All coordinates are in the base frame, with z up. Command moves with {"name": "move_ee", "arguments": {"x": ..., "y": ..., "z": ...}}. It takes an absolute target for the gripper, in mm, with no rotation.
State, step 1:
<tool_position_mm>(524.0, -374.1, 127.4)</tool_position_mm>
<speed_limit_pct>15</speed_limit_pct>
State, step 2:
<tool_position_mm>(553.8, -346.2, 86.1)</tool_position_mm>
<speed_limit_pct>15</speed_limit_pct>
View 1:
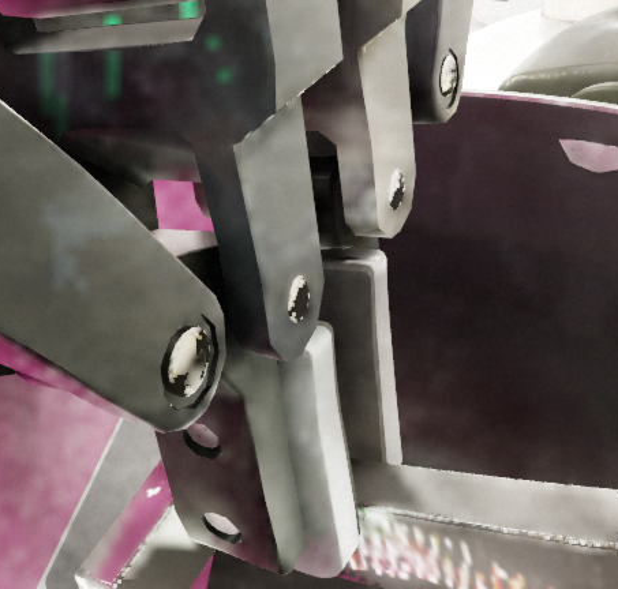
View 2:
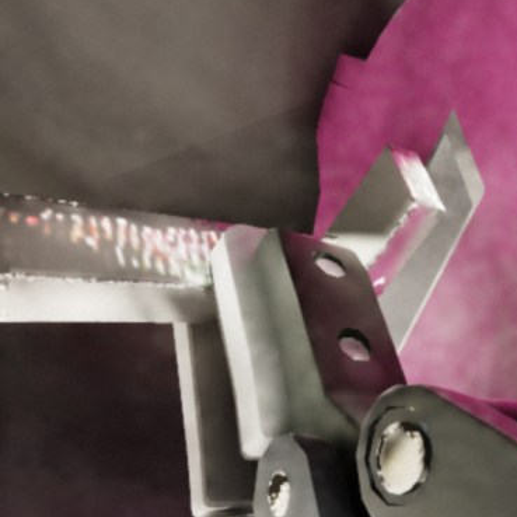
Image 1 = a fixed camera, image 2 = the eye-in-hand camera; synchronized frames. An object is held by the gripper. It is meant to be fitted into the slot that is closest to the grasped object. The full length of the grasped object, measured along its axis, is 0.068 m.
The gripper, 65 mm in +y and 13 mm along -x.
{"name": "move_ee", "arguments": {"x": 540.8, "y": -281.2, "z": 86.1}}
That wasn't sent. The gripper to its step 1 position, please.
{"name": "move_ee", "arguments": {"x": 524.0, "y": -374.1, "z": 127.4}}
